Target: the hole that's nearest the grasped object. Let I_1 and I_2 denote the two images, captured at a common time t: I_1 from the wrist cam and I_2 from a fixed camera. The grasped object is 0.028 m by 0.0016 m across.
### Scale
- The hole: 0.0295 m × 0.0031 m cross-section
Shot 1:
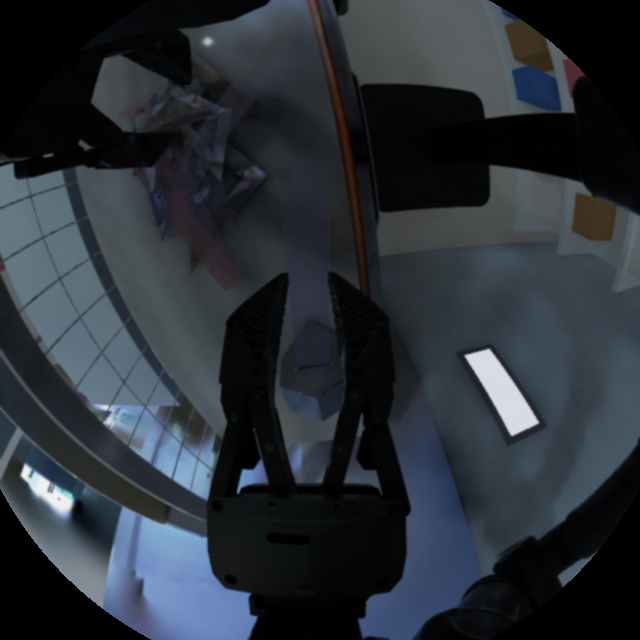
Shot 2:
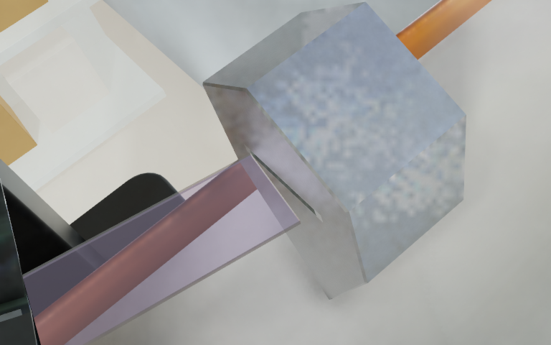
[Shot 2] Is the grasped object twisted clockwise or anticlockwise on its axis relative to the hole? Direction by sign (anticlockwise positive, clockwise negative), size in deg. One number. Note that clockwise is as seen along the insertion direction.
-1

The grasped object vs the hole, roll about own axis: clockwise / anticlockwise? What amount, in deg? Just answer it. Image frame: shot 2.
Clockwise, 1°

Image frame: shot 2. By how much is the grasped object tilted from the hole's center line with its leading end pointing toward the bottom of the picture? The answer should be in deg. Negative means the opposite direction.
9

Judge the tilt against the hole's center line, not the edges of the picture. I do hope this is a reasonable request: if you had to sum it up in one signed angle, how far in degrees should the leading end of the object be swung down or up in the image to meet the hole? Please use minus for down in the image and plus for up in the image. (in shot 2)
+9°

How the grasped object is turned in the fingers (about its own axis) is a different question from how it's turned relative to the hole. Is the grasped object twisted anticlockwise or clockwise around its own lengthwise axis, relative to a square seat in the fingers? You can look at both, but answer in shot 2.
Anticlockwise
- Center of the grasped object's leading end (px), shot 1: (312,364)
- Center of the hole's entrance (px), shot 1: (313,366)
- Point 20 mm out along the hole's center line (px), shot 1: (309,349)
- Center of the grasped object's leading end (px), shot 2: (274,186)
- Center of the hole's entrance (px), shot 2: (281,180)
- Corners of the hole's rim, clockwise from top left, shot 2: (249,149), (314,209), (316,215), (252,155)
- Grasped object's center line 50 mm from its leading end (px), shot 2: (105,279)
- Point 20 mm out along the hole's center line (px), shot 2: (223,226)
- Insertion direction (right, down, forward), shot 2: [0.77, -0.60, 0.21]
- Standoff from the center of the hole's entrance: 2.6 mm
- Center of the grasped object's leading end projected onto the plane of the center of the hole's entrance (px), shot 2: (281,180)
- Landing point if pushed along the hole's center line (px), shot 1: (313,366)
